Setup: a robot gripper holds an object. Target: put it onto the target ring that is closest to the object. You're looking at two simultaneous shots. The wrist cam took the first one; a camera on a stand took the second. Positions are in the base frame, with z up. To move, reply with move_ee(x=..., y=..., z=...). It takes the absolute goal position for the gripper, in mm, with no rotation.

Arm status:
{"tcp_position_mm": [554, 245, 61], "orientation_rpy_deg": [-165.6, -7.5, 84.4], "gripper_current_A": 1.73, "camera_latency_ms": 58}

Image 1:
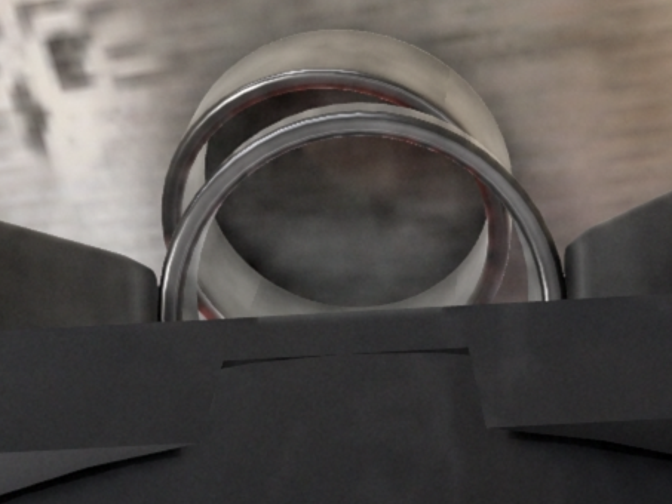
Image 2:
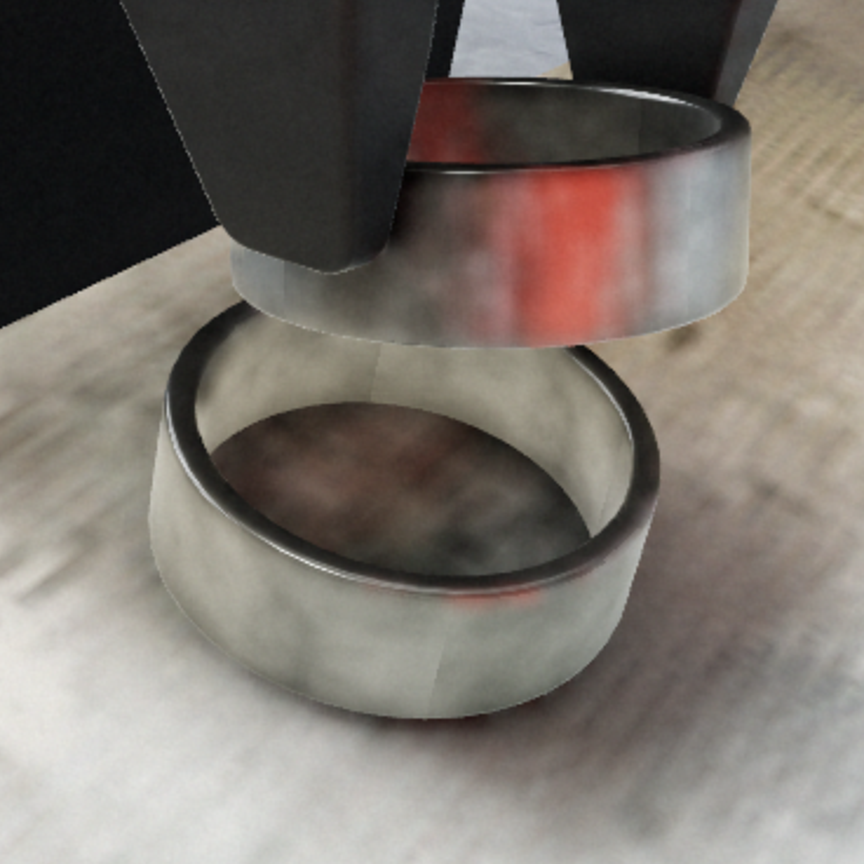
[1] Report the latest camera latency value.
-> 58 ms

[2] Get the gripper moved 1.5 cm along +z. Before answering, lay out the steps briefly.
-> Now at [554, 245, 61]
Move by [0, 0, 15]
x: 554 + 0 = 554
y: 245 + 0 = 245
z: 61 + 15 = 76
Answer: move_ee(x=554, y=245, z=76)
